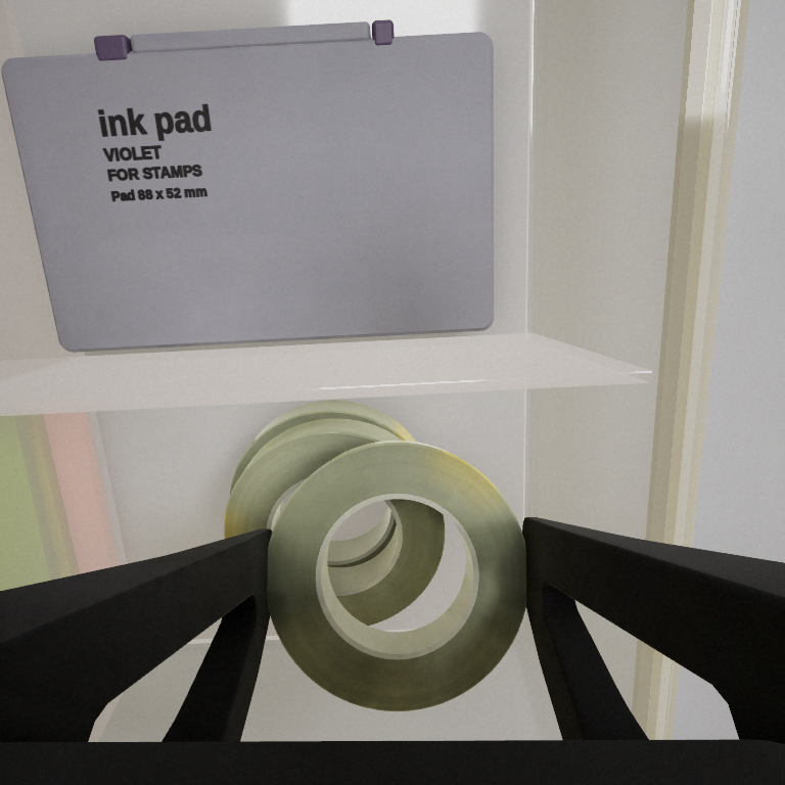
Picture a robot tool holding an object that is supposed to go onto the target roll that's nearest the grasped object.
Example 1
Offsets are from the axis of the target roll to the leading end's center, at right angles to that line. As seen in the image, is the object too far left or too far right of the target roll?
Too far right
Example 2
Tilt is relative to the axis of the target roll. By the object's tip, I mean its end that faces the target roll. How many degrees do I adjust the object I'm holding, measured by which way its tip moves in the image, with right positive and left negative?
-1.5°
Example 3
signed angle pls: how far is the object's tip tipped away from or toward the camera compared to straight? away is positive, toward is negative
+17.3°
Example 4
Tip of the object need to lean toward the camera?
Yes
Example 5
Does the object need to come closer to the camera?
No.
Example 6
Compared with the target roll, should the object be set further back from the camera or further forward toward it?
Further back
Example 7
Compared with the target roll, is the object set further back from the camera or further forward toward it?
Further forward
